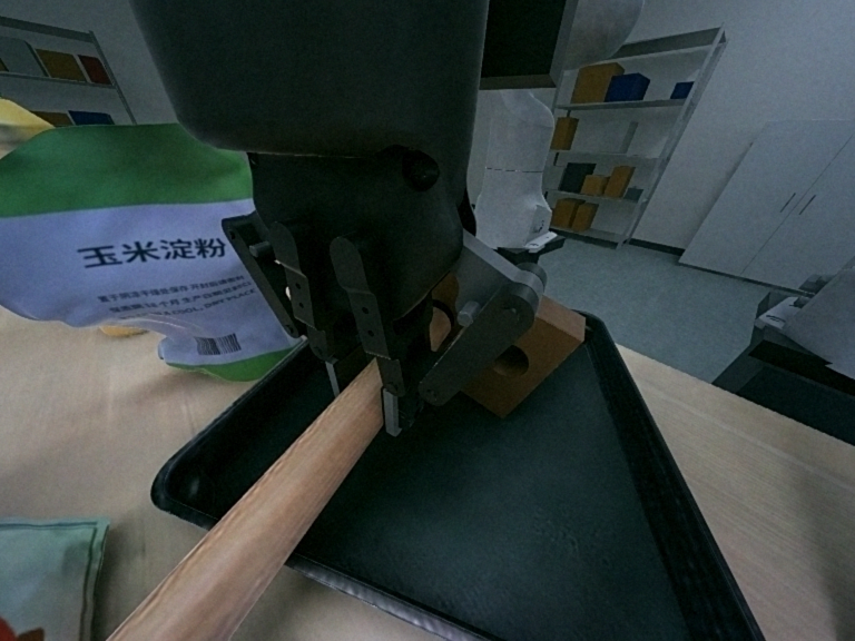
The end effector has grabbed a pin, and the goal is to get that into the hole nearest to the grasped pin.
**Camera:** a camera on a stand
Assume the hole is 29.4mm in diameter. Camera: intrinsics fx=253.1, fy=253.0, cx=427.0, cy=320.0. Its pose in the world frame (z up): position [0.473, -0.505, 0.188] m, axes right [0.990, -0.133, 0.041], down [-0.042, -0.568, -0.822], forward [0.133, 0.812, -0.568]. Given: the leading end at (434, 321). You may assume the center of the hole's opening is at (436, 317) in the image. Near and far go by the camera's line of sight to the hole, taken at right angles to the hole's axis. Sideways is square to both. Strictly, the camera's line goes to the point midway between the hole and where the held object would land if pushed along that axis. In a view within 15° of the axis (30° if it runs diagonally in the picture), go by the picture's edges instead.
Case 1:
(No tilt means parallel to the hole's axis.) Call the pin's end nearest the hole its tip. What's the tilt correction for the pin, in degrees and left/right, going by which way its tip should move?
3° right
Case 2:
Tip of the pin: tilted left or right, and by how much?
Left by 3°
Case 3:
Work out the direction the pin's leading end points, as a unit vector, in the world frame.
[0.59, 0.81, 0.08]
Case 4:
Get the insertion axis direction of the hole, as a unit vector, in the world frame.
[0.60, 0.80, 0.00]
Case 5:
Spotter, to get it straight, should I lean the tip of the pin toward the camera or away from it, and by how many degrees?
Away from the camera, 3°
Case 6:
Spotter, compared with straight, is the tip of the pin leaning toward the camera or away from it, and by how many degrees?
Toward the camera, 3°
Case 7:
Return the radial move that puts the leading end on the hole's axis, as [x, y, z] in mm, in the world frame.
[0.2, -0.1, 2.9]
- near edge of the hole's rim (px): (447, 305)
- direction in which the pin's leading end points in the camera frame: [0.48, -0.55, 0.69]
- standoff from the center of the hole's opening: 1.5 mm
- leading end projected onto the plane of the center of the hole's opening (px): (435, 320)
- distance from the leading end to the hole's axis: 2.9 mm
